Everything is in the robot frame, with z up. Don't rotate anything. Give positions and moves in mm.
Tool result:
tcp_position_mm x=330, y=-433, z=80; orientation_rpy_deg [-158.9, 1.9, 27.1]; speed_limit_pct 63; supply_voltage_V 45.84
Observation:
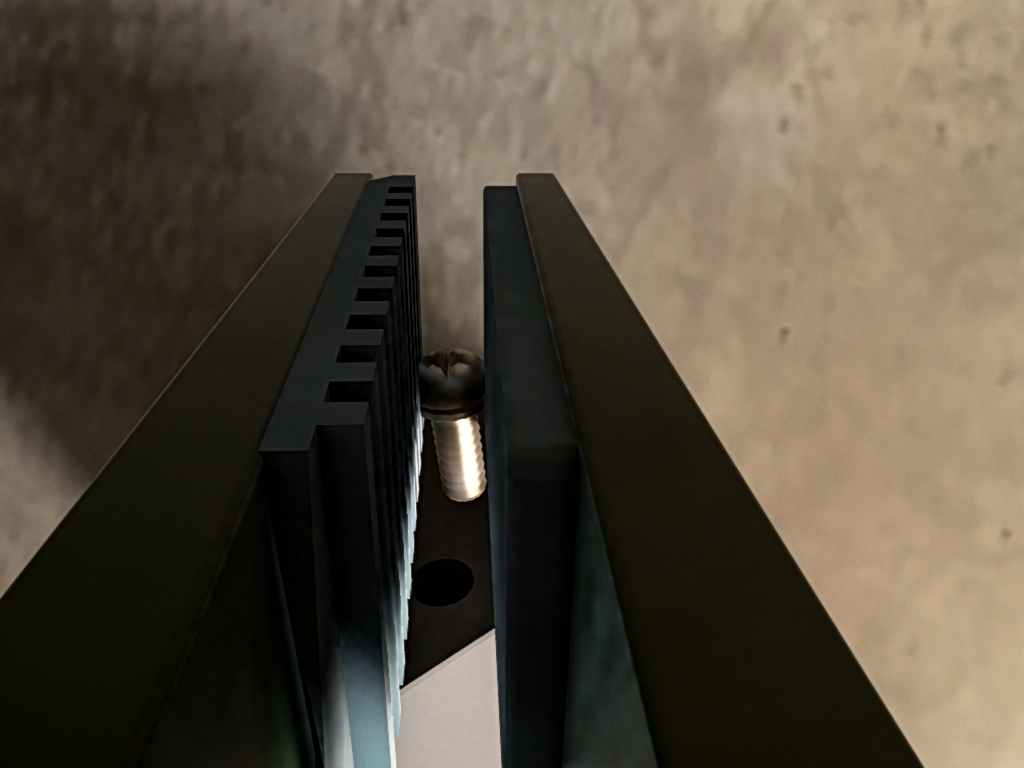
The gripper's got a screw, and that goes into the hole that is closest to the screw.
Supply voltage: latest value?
45.84 V
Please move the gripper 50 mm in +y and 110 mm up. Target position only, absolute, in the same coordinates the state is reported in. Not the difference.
x=330, y=-383, z=190
